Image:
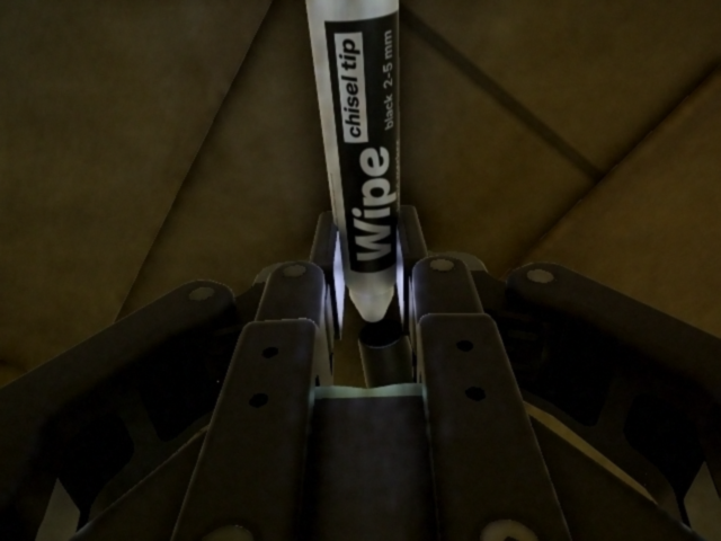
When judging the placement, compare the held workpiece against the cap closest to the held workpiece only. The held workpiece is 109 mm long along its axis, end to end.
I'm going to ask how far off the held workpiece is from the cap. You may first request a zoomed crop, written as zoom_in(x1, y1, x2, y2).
zoom_in(260, 170, 500, 410)
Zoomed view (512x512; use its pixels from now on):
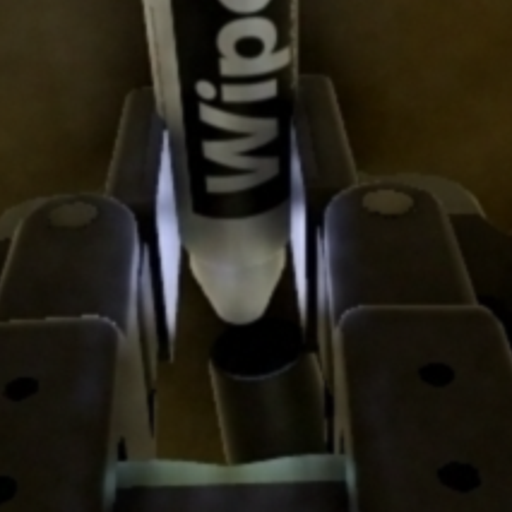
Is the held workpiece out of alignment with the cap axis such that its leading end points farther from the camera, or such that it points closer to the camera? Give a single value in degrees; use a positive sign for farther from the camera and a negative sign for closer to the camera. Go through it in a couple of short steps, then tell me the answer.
If it were straight, the held workpiece would be seen about 54° from end-on
It's seen about 43° from end-on
Its tail end leans 54 - 43 = 11° closer to the camera, so its leading end points farther from the camera
Answer: +11
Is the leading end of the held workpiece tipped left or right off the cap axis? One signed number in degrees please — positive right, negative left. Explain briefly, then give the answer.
Leading end at [240, 305]
30 mm back along its center line: [230, 156]
If it were straight, that would be at [200, 140]
The difference has a component of 25.7 px right
At about 7.08 px/mm, that's 25.7 / 7.08 = 3.6 mm
Its tail end leans asin(3.6 / 30) = 7° that way, so its leading end points left
Answer: -7
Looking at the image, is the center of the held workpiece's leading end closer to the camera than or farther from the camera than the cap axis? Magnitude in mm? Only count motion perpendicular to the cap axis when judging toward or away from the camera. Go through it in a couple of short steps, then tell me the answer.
Leading end at [240, 305], cap at [258, 345]
Gap along the axis ≈ 5.0 mm
Pushed straight in, it lands at [246, 329]
Its miss has a component of 18.2 px farther from the camera
Scale that way ≈ 3.87 px/mm
Offset = 18.2 / 3.87 = 4.7 mm
Answer: 4.7 mm farther
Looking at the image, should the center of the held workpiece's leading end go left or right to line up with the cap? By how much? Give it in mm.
1.2 mm right
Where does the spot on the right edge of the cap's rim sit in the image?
[303, 334]
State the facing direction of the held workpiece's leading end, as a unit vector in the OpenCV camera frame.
[0.06, 0.75, 0.65]
